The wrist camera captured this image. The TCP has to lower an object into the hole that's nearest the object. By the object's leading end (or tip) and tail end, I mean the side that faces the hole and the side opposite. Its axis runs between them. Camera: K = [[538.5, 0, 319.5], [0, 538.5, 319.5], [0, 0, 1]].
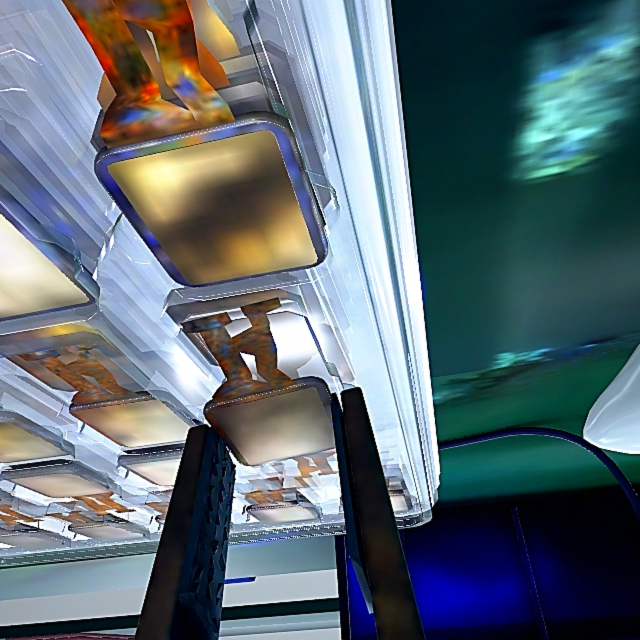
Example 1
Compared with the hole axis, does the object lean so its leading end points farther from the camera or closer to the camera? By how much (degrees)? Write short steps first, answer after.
If it were straight, the object would be seen about 68° from end-on
It's seen about 59° from end-on
Its tail end leans 68 - 59 = 9° closer to the camera, so its leading end points farther from the camera
Final answer: 9° farther
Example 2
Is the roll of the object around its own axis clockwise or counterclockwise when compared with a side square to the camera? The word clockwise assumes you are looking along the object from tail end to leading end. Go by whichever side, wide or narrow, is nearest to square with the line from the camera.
Counterclockwise
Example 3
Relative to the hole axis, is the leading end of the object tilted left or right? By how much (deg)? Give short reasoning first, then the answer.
Leading end at (279, 421)
10 mm back along its center line: (281, 452)
If it were straight, that would be at (279, 455)
The difference has a component of 2.4 px right
At about 3.61 px/mm, that's 2.4 / 3.61 = 0.7 mm
Its tail end leans asin(0.7 / 10) = 4° that way, so its leading end points left
Final answer: 4° left
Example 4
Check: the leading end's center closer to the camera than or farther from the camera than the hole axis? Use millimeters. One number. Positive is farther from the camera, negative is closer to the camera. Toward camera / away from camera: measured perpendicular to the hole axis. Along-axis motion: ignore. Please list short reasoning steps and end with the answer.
Leading end at (279, 421), hole at (278, 387)
Gap along the axis ≈ 8.5 mm
Pushed straight in, it lands at (278, 394)
Its miss has a component of 7.1 px farther from the camera
Scale that way ≈ 1.45 px/mm
Offset = 7.1 / 1.45 = 4.9 mm
Final answer: 4.9
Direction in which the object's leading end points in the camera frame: [-0.13, -0.74, 0.66]
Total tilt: 10°
